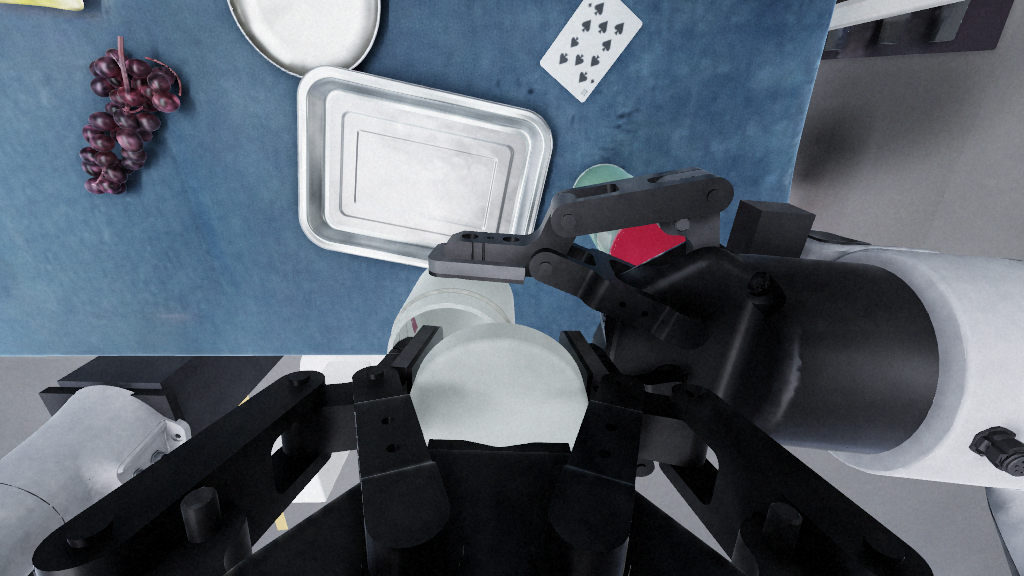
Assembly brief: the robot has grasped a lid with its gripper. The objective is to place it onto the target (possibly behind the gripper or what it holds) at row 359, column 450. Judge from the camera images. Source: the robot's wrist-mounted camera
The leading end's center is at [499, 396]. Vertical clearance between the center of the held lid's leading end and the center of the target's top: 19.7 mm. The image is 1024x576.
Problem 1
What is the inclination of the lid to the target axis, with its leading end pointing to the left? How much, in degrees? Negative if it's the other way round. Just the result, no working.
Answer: 0
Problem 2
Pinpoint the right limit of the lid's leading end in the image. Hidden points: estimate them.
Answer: [581, 407]
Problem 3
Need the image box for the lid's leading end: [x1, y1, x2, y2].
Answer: [414, 322, 583, 460]
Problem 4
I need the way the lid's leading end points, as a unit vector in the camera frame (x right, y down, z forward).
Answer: [-0.01, -0.39, 0.92]
